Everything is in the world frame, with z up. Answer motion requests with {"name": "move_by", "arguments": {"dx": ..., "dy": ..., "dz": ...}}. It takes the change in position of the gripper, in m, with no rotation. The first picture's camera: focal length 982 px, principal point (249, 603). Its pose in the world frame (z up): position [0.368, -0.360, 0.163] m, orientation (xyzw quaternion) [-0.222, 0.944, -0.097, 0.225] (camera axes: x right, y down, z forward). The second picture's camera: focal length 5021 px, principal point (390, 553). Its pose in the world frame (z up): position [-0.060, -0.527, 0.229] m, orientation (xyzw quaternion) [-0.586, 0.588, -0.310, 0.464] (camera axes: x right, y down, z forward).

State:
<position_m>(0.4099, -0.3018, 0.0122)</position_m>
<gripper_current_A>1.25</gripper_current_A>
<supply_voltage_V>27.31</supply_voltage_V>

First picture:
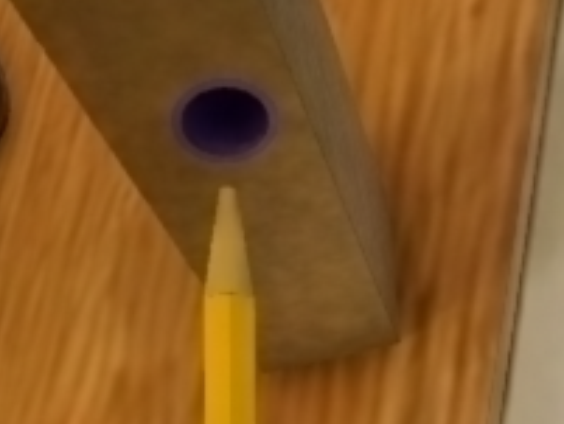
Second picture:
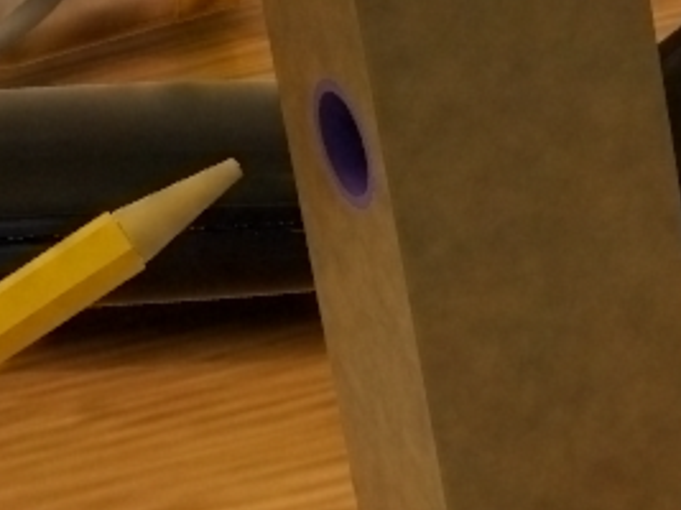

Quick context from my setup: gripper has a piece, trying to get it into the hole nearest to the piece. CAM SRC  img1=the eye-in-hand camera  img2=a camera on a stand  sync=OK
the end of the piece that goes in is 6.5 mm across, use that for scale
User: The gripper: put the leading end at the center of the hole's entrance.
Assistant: {"name": "move_by", "arguments": {"dx": 0.0075, "dy": -0.0105, "dz": -0.0016}}
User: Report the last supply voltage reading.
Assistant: 27.31 V
